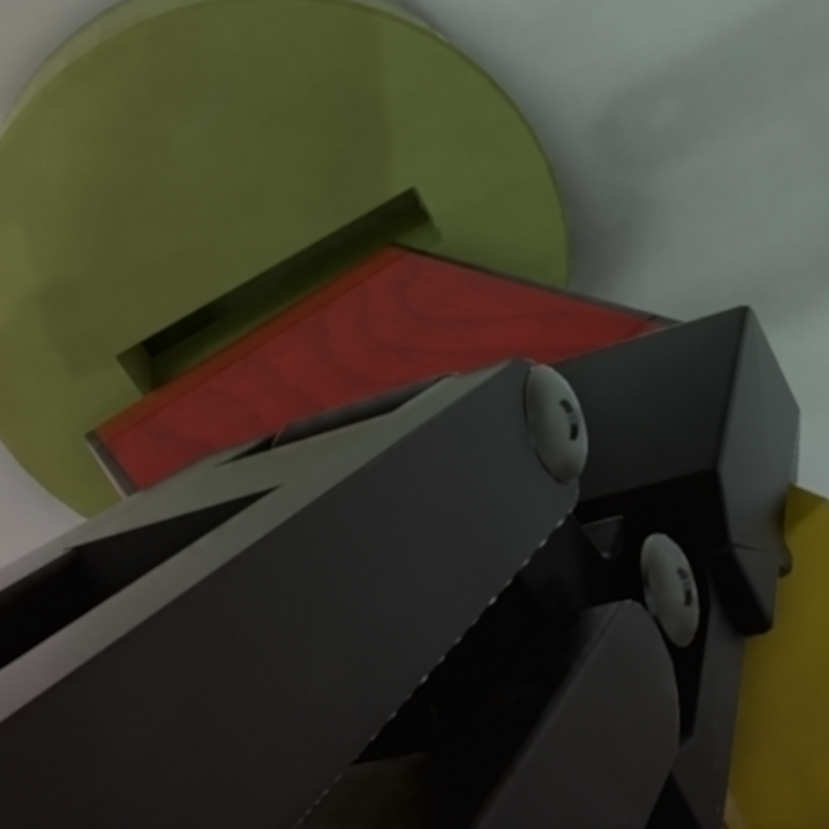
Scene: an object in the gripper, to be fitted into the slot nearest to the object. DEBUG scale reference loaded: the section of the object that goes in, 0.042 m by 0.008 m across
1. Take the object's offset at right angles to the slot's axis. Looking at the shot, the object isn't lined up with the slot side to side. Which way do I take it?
Right
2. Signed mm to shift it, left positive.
-4.5 mm
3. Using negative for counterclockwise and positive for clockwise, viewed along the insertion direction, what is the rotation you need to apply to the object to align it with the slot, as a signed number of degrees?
-3°
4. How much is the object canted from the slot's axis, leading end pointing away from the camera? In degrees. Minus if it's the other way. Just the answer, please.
9
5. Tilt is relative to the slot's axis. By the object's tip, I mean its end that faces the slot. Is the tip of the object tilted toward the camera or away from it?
away
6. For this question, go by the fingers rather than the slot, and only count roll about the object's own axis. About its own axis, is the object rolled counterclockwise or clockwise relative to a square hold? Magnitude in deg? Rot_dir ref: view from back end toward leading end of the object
Clockwise, 2°
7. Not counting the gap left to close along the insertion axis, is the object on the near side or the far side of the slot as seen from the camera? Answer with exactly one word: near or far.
far
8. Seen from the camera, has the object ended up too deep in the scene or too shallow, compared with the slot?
Too deep
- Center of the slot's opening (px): (284, 296)
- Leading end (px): (261, 359)
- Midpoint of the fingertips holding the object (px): (721, 543)
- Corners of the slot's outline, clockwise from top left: (114, 356), (414, 185), (445, 239), (152, 409)
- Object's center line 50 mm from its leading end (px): (433, 468)
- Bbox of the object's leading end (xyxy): [80, 239, 420, 490]
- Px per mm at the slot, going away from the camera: 7.3
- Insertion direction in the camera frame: [-0.30, -0.28, 0.91]
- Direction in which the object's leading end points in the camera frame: [-0.49, -0.07, 0.87]
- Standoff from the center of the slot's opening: 12.1 mm
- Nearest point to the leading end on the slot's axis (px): (294, 332)
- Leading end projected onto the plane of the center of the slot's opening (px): (253, 320)
